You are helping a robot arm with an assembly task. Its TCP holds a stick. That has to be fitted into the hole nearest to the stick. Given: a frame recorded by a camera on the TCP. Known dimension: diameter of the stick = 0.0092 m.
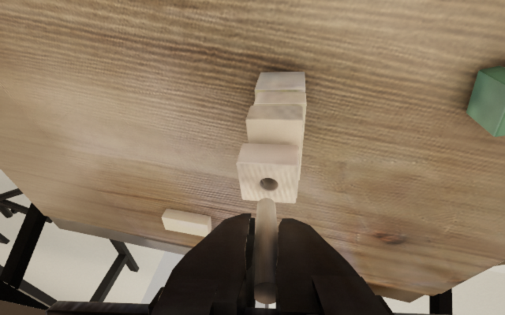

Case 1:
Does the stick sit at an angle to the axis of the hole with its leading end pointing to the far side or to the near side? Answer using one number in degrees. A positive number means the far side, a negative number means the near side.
21

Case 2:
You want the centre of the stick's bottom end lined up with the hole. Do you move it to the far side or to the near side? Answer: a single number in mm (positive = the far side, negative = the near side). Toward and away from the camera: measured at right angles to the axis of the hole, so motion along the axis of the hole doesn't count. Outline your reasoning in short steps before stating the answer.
Leading end at (266,205), hole at (268,185)
Gap along the axis ≈ 9.8 mm
Pushed straight in, it lands at (268,190)
Its miss has a component of 5.6 px to the far side
Scale that way ≈ 1.26 px/mm
Offset = 5.6 / 1.26 = 4.4 mm
Answer: -4.4

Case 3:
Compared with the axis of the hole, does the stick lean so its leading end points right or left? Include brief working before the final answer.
Leading end at (266,205)
30 mm back along its center line: (266,249)
If it were straight, that would be at (258,266)
The difference has a component of 6.0 px right
At about 2.6 px/mm, that's 6.0 / 2.6 = 2.3 mm
Its back end leans asin(2.3 / 30) = 4° that way, so its leading end points left
Answer: left

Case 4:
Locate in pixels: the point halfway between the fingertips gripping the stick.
(266,244)

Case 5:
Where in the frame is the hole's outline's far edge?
(267,191)

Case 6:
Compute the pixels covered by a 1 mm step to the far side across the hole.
1.3

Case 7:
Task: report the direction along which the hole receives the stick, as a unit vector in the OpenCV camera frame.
[0.16, -0.65, 0.75]

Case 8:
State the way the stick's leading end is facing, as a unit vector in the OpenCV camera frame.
[0.06, -0.35, 0.94]

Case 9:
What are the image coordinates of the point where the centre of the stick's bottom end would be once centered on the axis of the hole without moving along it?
(266,199)
